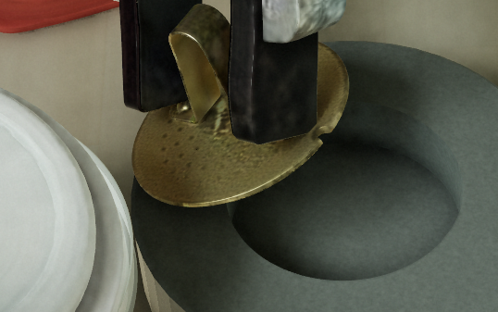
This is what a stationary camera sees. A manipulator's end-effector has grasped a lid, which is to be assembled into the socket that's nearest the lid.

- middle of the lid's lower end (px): [241, 123]
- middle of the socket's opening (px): [343, 186]
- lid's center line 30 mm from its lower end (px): [189, 33]
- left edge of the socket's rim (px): [224, 194]
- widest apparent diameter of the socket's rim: 238 px
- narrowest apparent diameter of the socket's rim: 178 px
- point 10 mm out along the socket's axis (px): [343, 159]
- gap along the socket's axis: 16.1 mm
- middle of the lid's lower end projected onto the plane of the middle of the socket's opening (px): [245, 166]
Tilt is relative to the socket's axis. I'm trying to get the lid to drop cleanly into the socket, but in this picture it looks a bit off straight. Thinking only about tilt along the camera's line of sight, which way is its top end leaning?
Away from the camera
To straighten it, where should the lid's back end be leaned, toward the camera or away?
It should be leaned toward the camera.
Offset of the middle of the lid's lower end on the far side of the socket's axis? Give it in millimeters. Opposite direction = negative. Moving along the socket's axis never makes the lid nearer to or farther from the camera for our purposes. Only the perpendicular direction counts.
+9.0
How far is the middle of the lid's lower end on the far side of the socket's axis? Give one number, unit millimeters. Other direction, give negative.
+9.0
